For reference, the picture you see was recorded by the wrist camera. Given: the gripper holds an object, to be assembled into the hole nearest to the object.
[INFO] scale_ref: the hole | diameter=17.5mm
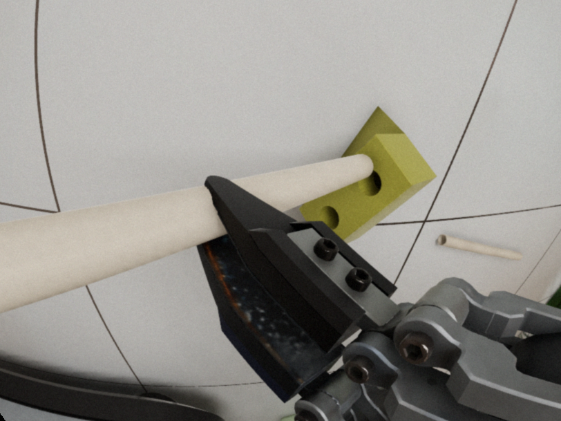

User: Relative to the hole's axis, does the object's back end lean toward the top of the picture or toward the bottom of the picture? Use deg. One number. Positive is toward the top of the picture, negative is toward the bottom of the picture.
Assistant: -4
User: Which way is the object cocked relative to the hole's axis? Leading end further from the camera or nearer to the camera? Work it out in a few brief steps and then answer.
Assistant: If it were straight, the object would be seen about 33° from end-on
It's seen about 22° from end-on
Its back end leans 33 - 22 = 11° nearer to the camera, so its leading end points further from the camera
=> further
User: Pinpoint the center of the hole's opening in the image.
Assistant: (369, 182)
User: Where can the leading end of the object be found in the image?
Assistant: (361, 166)
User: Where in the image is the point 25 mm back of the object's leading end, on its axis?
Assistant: (346, 171)
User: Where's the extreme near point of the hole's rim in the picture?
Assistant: (381, 180)
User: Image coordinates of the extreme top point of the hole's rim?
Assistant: (366, 169)
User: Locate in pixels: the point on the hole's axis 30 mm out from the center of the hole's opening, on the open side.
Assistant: (342, 189)
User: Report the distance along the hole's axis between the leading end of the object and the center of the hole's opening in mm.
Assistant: 4.5 mm
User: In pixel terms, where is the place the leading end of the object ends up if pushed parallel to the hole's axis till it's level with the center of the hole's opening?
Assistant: (365, 165)
